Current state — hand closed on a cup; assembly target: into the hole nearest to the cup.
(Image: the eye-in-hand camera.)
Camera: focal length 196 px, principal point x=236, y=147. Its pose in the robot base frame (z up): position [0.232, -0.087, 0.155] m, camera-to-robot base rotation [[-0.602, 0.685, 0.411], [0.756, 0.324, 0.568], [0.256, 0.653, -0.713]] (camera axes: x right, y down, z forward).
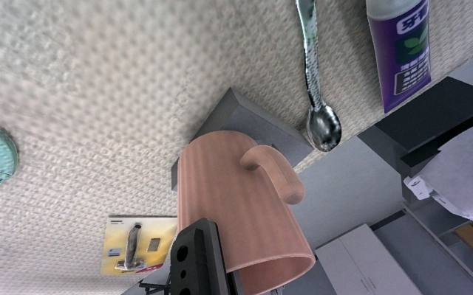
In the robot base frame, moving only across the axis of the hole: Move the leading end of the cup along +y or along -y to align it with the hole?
+y
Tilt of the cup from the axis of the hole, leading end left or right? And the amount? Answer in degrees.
1 degree right
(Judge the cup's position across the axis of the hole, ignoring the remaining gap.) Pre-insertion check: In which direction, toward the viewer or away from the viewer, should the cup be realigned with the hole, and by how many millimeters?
Away from the viewer, 25 mm
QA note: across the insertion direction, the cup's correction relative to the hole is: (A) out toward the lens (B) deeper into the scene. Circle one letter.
B
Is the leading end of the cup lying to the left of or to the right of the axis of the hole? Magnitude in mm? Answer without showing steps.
21 mm left
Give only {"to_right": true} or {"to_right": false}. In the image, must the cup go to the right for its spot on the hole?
{"to_right": true}
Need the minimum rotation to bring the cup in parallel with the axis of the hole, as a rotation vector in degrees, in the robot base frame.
[0, -2, 0]
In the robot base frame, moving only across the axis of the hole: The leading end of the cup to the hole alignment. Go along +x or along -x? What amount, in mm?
0 mm
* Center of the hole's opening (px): x=245, y=169
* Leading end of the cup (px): x=220, y=161
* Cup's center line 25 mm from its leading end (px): x=225, y=183
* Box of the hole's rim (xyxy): [208, 140, 281, 192]
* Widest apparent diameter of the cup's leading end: 82 px
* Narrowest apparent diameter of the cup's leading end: 55 px
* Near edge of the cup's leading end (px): x=208, y=132
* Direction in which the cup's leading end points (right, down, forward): [-0.23, -0.67, 0.70]
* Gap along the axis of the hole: 1 mm
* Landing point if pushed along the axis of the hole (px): x=220, y=160
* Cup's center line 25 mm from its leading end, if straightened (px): x=226, y=182
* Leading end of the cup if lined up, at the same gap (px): x=246, y=170
